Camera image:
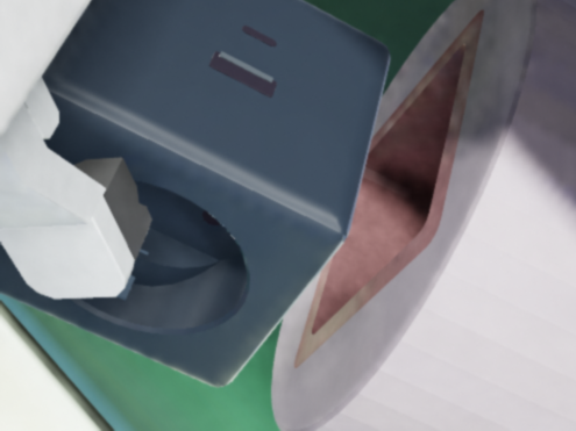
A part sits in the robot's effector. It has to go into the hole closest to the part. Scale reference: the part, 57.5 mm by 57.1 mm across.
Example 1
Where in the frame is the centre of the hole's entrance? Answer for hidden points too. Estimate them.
(388, 189)
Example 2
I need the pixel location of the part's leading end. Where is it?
(315, 220)
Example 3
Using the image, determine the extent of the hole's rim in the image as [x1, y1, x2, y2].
[308, 37, 468, 339]
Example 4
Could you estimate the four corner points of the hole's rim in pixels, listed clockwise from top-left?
(468, 37), (427, 225), (308, 339), (360, 163)
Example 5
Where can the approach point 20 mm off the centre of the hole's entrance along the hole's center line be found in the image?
(314, 152)
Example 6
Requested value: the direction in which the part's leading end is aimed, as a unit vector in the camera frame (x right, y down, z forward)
[0.87, 0.45, 0.21]
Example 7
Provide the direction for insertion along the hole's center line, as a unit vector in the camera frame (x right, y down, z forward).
[0.87, 0.44, 0.22]
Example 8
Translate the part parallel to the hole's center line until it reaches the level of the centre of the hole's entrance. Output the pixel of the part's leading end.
(395, 259)
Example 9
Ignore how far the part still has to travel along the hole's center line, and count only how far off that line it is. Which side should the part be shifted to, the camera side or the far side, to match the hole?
The far side, 31.6 mm.
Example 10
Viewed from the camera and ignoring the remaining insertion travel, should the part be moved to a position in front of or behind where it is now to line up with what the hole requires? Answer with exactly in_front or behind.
behind
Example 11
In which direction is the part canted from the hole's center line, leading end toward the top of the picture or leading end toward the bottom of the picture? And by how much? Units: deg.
0°
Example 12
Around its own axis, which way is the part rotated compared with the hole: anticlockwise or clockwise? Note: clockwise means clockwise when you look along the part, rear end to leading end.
anticlockwise
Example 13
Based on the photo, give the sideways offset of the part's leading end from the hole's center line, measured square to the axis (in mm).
34.2 mm
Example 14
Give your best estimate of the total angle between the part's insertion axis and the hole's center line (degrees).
1°
